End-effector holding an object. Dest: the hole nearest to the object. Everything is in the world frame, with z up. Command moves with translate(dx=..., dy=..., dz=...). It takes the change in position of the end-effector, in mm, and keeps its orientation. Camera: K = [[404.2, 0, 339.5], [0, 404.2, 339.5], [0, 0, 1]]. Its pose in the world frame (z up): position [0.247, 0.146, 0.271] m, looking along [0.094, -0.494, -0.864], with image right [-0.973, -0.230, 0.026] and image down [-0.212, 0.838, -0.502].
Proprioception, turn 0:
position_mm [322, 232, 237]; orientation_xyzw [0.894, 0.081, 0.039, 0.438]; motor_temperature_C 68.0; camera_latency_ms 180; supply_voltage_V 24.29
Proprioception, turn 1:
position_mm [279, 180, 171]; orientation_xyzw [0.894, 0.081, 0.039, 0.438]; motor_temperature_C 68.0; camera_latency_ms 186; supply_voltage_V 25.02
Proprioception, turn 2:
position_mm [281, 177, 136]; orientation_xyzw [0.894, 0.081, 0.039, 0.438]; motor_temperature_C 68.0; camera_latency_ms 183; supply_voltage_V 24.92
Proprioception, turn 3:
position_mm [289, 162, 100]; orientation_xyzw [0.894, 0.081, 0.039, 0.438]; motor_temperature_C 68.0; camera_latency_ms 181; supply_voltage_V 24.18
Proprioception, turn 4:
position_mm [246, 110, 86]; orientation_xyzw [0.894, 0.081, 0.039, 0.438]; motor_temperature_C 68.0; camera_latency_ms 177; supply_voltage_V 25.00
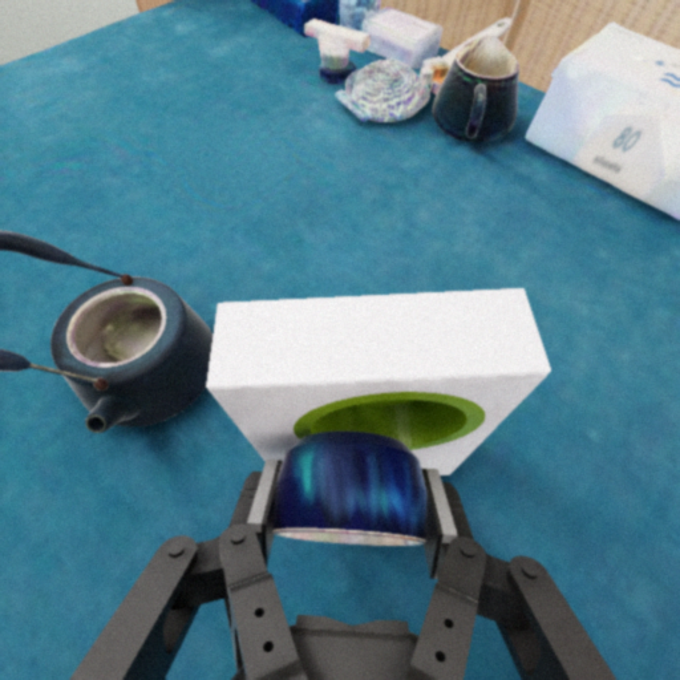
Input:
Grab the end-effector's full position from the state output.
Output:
[246, 110, 86]
